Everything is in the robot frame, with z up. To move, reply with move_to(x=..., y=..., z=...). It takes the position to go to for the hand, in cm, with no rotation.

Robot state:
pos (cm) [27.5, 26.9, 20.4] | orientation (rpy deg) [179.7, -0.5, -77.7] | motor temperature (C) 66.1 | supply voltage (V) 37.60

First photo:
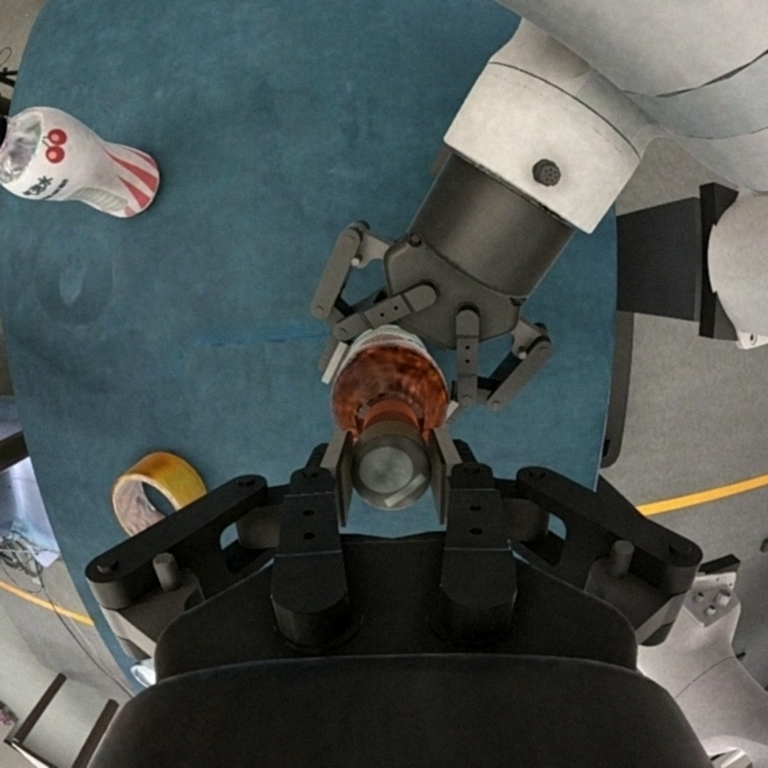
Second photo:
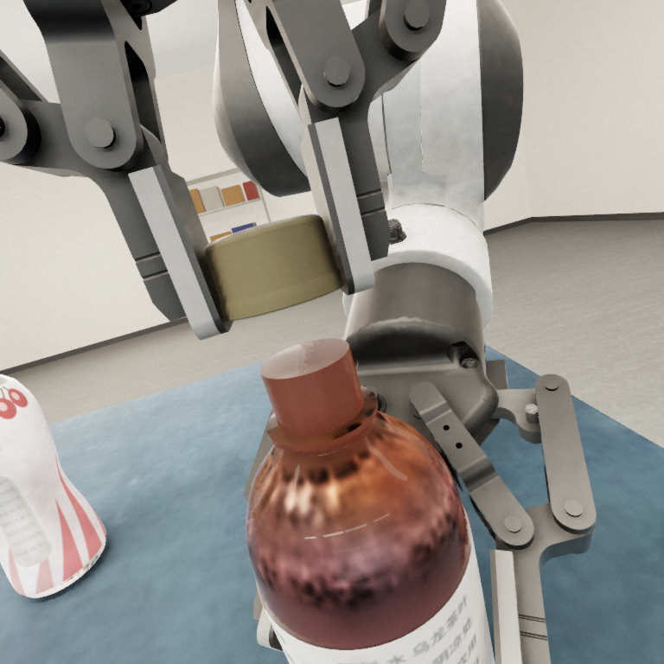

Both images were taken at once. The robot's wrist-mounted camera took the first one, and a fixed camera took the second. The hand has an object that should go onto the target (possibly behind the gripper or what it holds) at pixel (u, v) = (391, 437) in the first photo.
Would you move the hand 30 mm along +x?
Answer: move_to(x=30.5, y=26.9, z=20.4)
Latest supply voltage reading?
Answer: 37.60 V
